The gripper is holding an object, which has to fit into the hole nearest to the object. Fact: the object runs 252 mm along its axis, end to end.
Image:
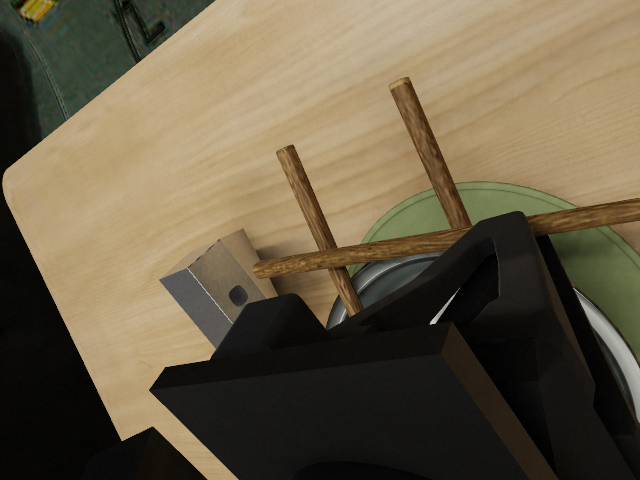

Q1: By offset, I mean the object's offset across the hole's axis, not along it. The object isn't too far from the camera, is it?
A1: No, it isn't.
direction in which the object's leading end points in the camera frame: [-0.66, 0.13, 0.74]
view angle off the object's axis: 36°
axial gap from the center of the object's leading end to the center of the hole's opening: 26 mm
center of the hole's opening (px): [238, 295]
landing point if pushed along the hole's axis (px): [231, 279]
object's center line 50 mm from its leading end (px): [333, 258]
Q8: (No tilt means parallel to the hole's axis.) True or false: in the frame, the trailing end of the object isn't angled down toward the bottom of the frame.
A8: False
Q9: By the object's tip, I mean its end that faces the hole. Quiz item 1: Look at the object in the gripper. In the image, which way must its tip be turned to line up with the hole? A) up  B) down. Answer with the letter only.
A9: B
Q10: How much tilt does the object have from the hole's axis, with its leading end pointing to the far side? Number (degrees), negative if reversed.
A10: -3
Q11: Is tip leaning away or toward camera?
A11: toward
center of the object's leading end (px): [259, 270]
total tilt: 6°
